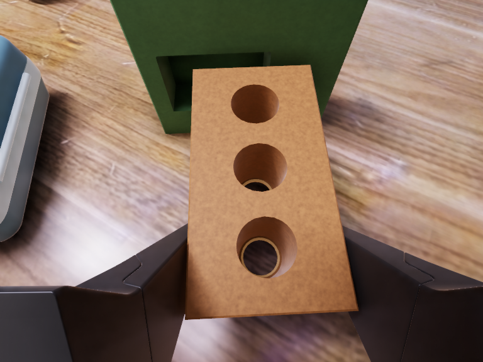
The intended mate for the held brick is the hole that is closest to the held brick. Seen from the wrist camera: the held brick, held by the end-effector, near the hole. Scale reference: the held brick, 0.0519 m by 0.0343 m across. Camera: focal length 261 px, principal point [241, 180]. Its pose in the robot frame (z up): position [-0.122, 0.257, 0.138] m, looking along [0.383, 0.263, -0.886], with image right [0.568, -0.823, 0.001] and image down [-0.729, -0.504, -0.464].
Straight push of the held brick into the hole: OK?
Not yet. Tilt the held brick's back end 5.1° toward the camera, pivoting on its leading end. Move the held brick 17.0 mm left and 3.1 mm away from the camera. Then push it straight in.
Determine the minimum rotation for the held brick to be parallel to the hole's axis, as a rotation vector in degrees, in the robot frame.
[-3, 4, 1]
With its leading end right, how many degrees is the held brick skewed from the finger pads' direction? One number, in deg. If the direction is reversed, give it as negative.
-2.1
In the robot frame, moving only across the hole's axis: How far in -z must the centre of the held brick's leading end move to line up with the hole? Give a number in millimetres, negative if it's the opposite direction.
3.5
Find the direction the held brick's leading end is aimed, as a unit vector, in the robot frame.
[0.79, 0.60, 0.09]
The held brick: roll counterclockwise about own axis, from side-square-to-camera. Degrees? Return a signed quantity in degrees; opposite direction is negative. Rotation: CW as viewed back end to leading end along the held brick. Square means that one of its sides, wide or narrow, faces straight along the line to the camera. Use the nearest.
-4.8
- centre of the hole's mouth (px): [216, 84]
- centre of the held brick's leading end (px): [250, 93]
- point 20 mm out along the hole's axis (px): [217, 113]
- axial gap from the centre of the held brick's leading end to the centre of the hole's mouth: 10.6 mm
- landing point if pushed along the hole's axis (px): [249, 78]
